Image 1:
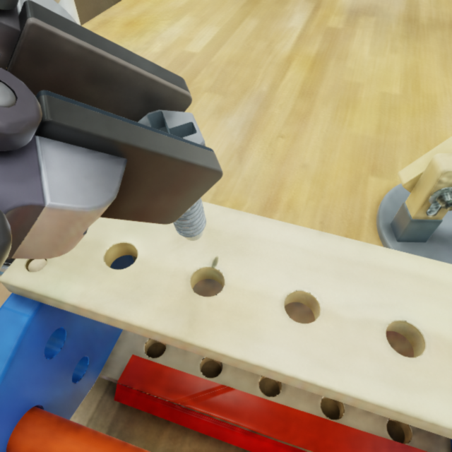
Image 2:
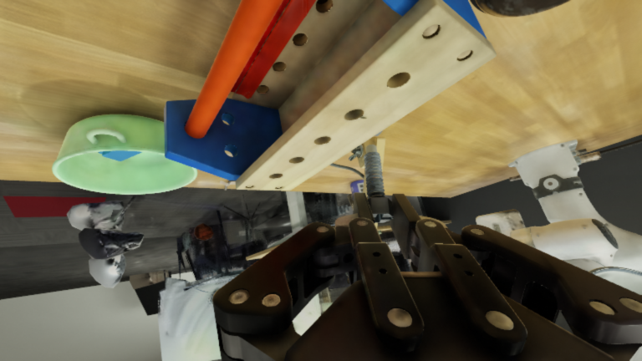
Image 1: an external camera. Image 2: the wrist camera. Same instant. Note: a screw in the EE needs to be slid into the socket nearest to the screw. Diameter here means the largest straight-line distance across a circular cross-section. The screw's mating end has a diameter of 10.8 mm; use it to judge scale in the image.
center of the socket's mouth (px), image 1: (207, 281)
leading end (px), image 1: (193, 232)
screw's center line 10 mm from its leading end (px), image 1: (189, 219)
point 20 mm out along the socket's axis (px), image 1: (206, 253)
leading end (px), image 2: (371, 147)
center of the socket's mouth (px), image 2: (354, 115)
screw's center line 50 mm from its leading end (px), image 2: (378, 216)
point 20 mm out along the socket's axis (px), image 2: (360, 139)
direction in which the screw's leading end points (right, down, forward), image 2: [0.00, -0.89, 0.45]
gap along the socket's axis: 0.0285 m
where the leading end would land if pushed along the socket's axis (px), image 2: (361, 111)
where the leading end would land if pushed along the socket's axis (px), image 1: (196, 273)

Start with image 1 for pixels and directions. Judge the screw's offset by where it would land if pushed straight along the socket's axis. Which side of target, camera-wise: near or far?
Far.

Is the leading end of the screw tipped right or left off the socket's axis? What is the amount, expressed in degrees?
right, 6°

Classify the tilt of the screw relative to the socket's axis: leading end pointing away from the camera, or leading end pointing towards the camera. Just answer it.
away

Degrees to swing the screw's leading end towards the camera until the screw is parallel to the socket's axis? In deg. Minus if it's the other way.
12

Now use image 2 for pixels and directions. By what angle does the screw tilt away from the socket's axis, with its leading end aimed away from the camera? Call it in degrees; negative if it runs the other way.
11
